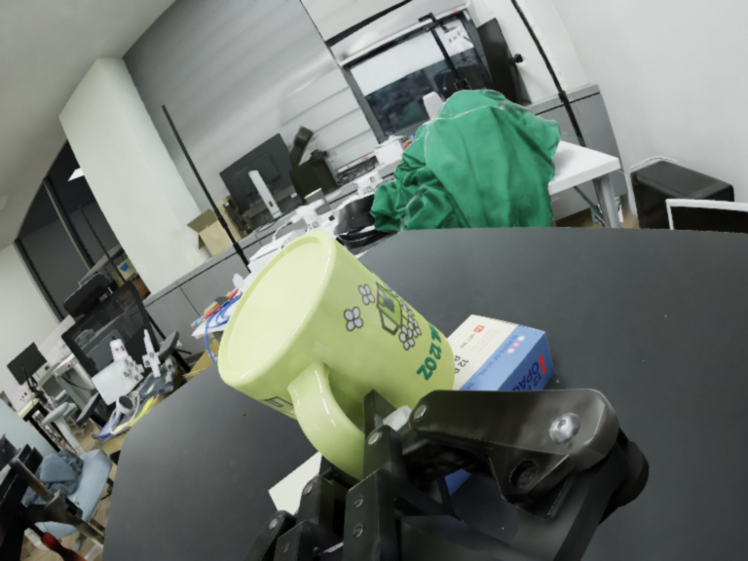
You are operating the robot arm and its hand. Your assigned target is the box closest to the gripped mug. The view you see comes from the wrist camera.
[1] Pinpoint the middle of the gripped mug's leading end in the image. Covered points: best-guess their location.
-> (393, 385)
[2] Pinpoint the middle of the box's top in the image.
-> (408, 419)
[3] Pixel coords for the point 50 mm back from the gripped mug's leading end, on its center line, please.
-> (335, 348)
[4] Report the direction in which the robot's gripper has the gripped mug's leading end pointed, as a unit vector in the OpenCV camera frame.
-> [0.64, 0.56, 0.52]
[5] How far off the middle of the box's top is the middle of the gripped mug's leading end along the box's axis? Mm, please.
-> 24.8 mm
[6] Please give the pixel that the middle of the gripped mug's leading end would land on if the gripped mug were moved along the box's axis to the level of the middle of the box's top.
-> (410, 411)
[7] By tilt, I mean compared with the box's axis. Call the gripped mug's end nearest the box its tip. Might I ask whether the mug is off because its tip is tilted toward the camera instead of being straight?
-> No
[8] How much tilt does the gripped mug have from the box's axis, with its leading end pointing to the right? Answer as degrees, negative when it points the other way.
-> 18
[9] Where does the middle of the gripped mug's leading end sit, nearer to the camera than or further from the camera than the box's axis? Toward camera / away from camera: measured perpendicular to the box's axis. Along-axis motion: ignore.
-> further
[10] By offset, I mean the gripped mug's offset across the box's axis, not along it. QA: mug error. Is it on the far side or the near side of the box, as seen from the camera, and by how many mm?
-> Far side, 6.2 mm
